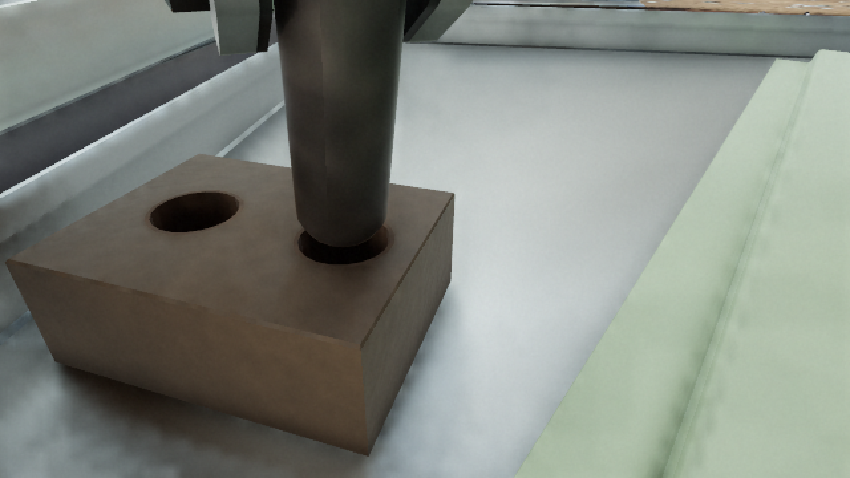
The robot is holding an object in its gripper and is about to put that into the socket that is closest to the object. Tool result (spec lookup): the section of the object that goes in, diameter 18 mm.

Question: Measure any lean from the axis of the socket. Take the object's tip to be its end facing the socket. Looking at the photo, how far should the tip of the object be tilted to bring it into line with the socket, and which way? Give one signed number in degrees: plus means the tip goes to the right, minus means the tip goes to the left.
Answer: 3.1°

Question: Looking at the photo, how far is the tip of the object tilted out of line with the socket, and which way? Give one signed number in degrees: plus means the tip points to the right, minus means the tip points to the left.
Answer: -3.1°

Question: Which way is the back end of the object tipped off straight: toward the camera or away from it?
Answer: The back end is tipped toward the camera.
